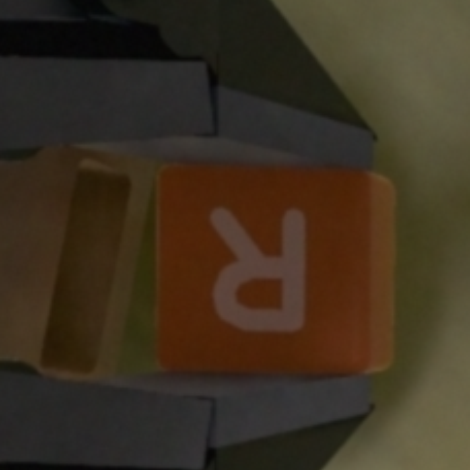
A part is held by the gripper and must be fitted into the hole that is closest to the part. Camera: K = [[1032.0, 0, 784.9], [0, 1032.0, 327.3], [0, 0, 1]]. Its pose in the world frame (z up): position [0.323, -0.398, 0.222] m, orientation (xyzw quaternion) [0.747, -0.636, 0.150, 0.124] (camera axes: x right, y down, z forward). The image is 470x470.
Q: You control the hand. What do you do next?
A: Swing the part's tail end 8° toward the bottom of the picture and 4° further from the camera, pivoting on its leading end. Roll it 4° clockwise, as seen from its tail end. Shift the part 2.0 mm toward the bottom of the picture. Then push it straight in.

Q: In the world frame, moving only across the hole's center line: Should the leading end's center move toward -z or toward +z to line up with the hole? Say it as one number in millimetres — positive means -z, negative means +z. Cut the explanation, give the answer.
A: 0.5

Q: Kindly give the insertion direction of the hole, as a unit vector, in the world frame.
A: [0.00, 0.97, -0.26]

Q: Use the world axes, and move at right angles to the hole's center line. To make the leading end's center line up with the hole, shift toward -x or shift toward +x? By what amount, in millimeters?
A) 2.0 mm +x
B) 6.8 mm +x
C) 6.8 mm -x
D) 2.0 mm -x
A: D

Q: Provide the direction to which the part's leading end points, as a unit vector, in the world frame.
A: [-0.14, 0.93, -0.33]

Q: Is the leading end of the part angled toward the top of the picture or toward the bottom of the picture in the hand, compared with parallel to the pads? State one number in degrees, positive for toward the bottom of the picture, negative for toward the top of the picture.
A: 1

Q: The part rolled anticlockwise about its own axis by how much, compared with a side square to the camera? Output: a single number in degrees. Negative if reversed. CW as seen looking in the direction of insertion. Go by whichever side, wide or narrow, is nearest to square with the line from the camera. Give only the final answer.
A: -2

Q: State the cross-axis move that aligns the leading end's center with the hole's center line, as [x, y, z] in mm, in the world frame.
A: [-2.0, -0.1, -0.5]
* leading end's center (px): (176, 269)
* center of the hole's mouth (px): (87, 269)
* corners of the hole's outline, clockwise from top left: (80, 155), (133, 176), (94, 374), (36, 373)
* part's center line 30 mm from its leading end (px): (375, 272)
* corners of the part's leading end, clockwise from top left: (151, 162), (200, 175), (199, 367), (150, 372)
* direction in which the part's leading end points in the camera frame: [-1.00, -0.01, -0.06]
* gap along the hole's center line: 12.8 mm
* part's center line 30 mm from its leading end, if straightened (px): (377, 300)
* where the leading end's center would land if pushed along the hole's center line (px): (88, 256)
